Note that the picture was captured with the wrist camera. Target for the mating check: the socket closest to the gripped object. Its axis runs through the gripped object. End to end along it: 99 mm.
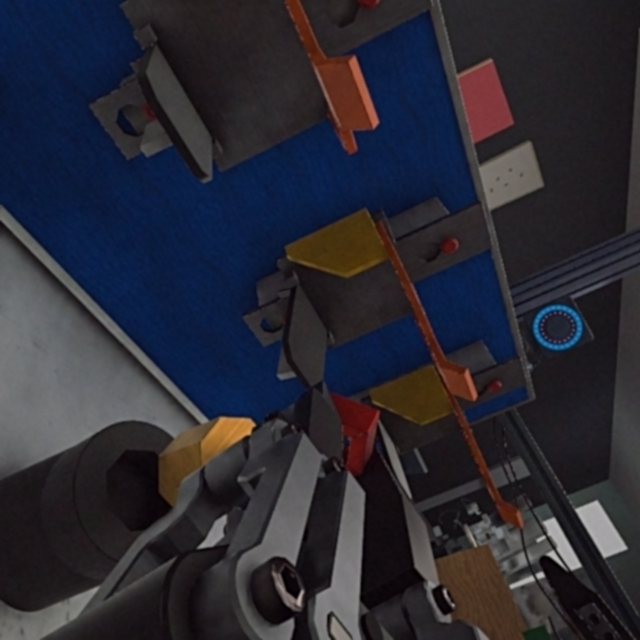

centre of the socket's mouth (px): (142, 488)
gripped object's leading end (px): (195, 473)
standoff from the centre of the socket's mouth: 27 mm

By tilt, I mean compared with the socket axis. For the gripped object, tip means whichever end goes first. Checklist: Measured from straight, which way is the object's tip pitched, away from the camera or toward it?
The tip is pitched 11° away from the camera.

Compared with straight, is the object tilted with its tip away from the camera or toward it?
It's tilted with its tip away from the camera.

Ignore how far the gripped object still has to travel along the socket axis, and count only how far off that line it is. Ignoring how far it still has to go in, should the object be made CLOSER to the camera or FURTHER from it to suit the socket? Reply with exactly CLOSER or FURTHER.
CLOSER
